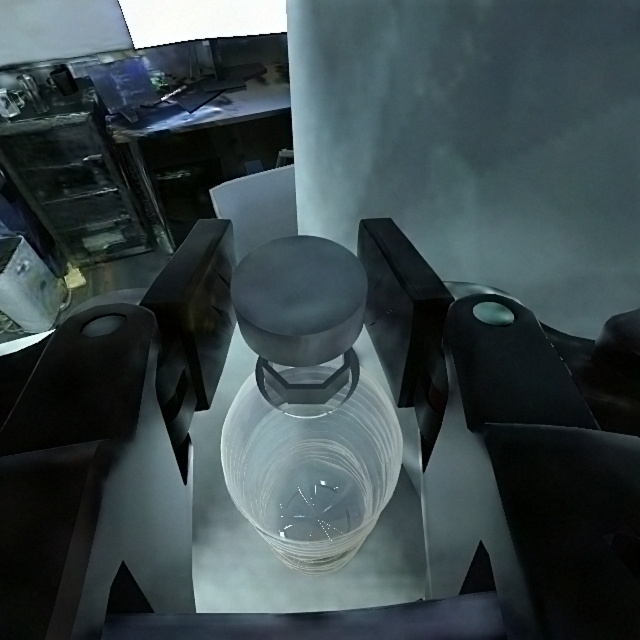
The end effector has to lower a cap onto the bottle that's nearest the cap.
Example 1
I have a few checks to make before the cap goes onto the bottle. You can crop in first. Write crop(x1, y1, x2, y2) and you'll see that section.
crop(190, 230, 400, 440)
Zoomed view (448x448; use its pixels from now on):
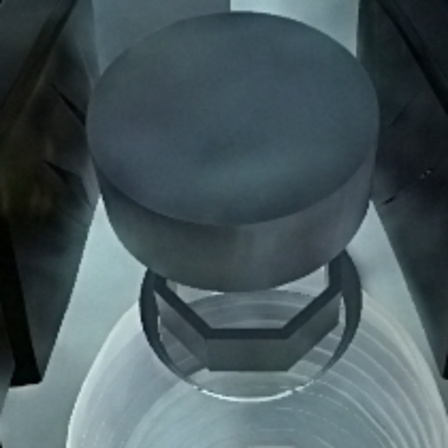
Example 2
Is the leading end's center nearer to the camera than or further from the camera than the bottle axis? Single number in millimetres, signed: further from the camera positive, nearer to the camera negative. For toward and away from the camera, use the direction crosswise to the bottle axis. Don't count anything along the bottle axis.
1.9
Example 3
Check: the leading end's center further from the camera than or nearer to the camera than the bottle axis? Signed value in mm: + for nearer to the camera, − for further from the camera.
-1.9
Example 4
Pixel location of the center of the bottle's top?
(248, 257)
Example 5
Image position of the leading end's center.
(238, 178)
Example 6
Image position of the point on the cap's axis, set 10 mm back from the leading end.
(233, 112)
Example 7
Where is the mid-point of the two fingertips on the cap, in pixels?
(231, 60)
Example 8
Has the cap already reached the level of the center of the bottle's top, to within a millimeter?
No
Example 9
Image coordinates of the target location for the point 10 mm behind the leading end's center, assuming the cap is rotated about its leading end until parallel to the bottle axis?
(233, 112)
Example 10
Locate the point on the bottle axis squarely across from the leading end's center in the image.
(244, 192)
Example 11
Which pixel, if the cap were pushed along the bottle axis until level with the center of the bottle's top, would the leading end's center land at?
(242, 244)
